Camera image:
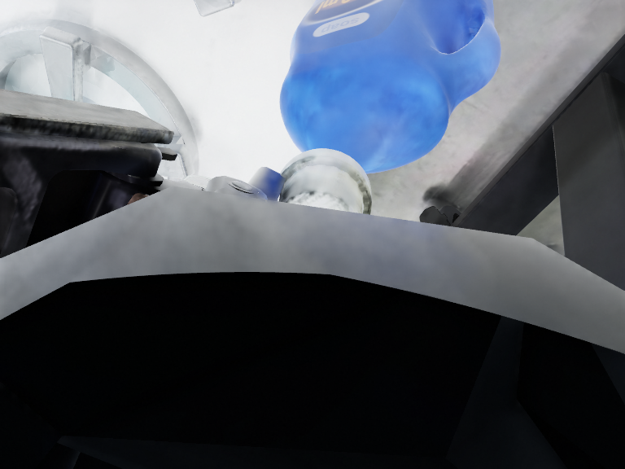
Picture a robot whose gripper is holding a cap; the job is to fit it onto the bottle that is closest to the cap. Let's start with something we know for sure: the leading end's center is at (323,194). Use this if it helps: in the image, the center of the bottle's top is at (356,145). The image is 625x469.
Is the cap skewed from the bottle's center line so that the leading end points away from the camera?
yes
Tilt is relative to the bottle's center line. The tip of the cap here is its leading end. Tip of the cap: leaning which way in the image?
Left
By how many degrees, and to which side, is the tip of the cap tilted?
4° to the left
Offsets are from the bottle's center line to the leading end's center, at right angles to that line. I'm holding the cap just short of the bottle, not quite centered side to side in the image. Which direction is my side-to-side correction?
Rightward.
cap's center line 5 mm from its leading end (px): (321,201)
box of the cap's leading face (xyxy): [275, 148, 371, 238]
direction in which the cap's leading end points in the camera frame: [0.08, -0.40, 0.91]
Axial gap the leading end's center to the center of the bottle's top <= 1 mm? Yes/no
no
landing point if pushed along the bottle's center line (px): (343,142)
